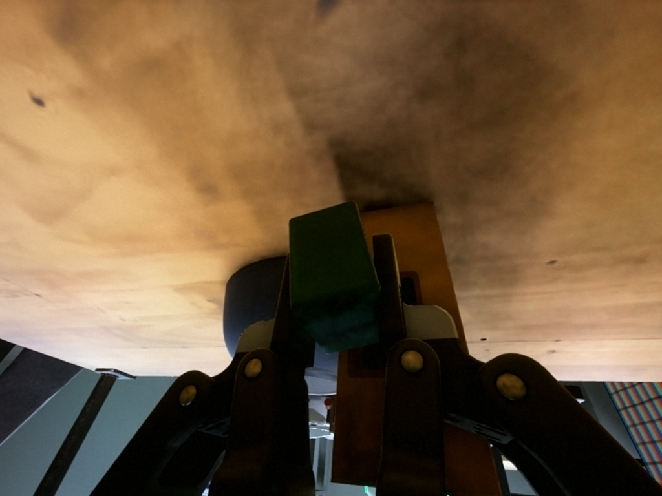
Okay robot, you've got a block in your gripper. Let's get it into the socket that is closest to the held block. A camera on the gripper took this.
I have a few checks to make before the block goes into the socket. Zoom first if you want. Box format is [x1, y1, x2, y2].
[240, 170, 470, 400]
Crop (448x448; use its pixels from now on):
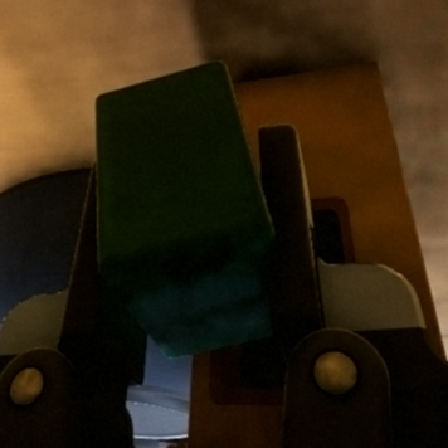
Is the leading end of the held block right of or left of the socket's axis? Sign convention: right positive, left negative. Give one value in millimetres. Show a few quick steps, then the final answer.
Leading end at [215, 258], socket at [283, 290]
Gap along the axis ≈ 13.0 mm
Pushed straight in, it lands at [228, 285]
Its miss has a component of 49.2 px left
Scale that way ≈ 4.48 px/mm
Offset = 49.2 / 4.48 = 11.0 mm
=> -11.0
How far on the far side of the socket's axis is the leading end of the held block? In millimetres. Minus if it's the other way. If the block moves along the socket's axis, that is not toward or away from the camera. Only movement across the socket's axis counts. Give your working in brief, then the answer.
Leading end at [215, 258], socket at [283, 290]
Gap along the axis ≈ 13.0 mm
Pushed straight in, it lands at [228, 285]
Its miss has a component of 24.7 px away from the camera
Scale that way ≈ 4.14 px/mm
Offset = 24.7 / 4.14 = 6.0 mm
=> 6.0
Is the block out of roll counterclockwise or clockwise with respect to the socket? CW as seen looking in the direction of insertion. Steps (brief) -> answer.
Across its leading end, its midline runs from [157, 272] to [274, 243]
Matched to the socket, that would run from [157, 261] to [276, 254]
So it's rolled about 12° counterclockwise
=> counterclockwise
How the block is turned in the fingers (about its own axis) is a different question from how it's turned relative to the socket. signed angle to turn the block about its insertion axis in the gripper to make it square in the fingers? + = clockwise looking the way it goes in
+10°
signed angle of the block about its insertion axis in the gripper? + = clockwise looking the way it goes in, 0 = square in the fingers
-10°
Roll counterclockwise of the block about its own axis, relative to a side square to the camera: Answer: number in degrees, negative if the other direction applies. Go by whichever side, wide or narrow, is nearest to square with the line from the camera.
-11
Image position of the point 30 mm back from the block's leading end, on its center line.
[177, 171]
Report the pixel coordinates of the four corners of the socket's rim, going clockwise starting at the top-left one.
[224, 218], [337, 208], [361, 386], [219, 387]
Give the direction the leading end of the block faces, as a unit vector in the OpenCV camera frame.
[0.27, 0.63, 0.73]
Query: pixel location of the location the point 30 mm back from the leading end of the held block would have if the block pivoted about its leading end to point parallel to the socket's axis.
[174, 173]
